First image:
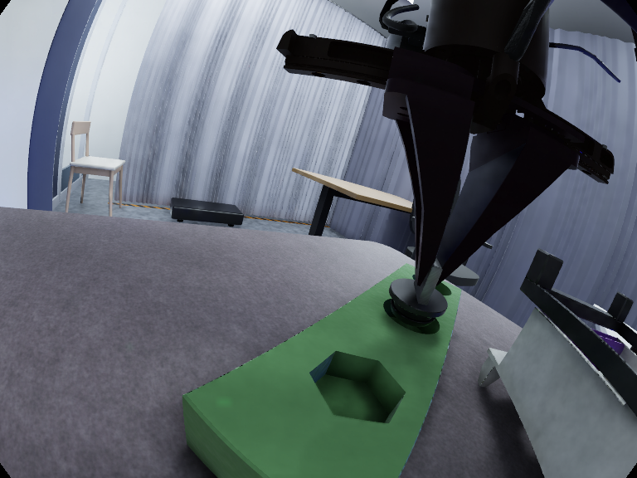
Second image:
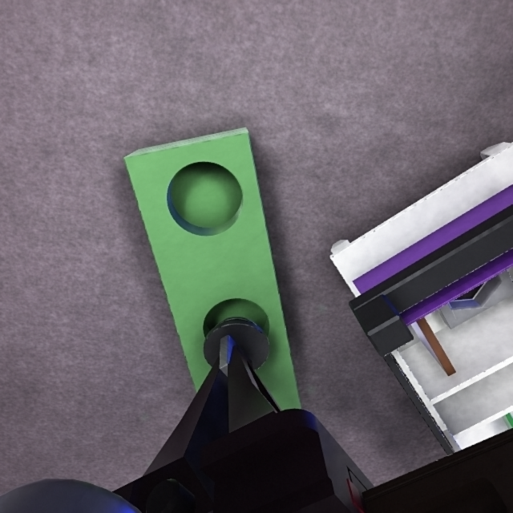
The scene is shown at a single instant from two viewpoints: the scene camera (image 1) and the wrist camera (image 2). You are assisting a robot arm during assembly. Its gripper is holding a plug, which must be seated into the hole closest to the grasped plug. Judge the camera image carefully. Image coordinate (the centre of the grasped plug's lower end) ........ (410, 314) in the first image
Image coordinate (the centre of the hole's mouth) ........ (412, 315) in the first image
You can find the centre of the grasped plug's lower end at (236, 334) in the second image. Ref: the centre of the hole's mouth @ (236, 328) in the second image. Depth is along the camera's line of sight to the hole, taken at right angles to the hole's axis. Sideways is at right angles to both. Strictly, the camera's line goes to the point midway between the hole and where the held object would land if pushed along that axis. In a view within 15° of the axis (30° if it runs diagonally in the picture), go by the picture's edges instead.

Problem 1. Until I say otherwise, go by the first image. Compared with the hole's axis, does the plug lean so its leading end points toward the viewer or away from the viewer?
Away
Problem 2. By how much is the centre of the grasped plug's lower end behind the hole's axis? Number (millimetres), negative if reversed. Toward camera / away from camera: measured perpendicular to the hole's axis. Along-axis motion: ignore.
-2.4
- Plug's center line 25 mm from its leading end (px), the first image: (429, 270)
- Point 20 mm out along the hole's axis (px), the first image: (428, 280)
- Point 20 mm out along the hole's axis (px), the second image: (237, 352)
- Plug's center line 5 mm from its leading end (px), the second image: (236, 340)
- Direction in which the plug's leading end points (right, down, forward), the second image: [-0.05, -0.46, 0.89]
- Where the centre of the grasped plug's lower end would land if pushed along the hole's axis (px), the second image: (236, 332)
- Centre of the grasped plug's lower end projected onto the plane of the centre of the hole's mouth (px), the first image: (409, 316)
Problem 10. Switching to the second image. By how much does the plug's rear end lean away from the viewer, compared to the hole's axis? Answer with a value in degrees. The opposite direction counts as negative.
6
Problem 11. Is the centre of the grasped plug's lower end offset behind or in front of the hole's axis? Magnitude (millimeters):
Behind, 2.6 mm
